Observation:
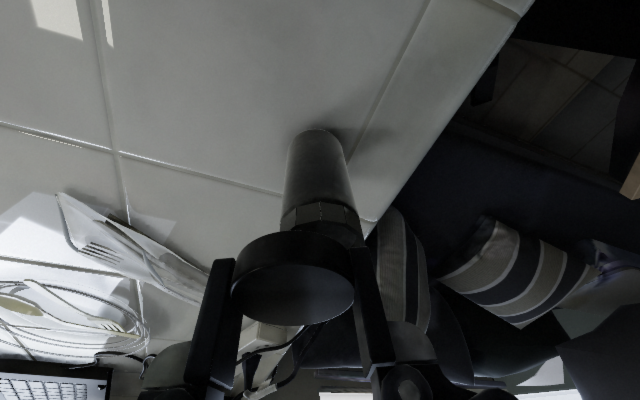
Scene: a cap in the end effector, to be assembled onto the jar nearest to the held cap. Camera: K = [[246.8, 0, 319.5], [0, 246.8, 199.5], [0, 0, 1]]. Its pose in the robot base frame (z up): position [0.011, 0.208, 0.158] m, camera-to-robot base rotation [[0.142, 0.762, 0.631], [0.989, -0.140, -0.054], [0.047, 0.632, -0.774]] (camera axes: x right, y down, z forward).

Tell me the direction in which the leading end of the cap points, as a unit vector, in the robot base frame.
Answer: [-0.03, -0.01, -1.00]
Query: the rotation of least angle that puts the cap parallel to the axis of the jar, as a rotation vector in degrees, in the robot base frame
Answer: [1, -2, 0]
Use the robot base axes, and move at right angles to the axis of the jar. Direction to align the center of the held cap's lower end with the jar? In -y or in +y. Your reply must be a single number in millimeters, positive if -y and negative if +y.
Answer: -10
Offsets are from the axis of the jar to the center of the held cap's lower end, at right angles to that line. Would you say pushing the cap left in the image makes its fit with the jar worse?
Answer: Yes
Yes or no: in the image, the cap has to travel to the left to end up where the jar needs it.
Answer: No
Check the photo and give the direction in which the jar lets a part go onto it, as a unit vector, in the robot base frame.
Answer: [0.00, 0.00, -1.00]
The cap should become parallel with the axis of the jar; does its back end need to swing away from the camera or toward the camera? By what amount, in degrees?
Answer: toward, 1 degree
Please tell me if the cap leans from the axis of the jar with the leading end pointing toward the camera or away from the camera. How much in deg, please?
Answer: toward, 1 degree
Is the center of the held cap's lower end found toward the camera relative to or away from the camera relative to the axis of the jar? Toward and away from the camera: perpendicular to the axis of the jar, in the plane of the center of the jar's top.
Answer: toward
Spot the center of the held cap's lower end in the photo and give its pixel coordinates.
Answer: (295, 268)
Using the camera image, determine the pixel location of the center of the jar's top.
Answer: (321, 252)
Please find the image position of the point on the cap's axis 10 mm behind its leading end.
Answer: (294, 292)
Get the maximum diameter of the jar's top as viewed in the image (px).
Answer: 91 px
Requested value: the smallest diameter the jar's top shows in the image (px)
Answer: 59 px
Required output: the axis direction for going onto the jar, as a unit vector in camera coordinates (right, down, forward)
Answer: [-0.05, -0.63, 0.77]
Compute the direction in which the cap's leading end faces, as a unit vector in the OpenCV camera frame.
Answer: [-0.06, -0.65, 0.76]
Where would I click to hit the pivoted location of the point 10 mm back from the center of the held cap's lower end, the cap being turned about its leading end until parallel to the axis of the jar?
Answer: (294, 291)
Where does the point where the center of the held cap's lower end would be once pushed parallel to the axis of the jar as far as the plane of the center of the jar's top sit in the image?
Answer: (295, 249)
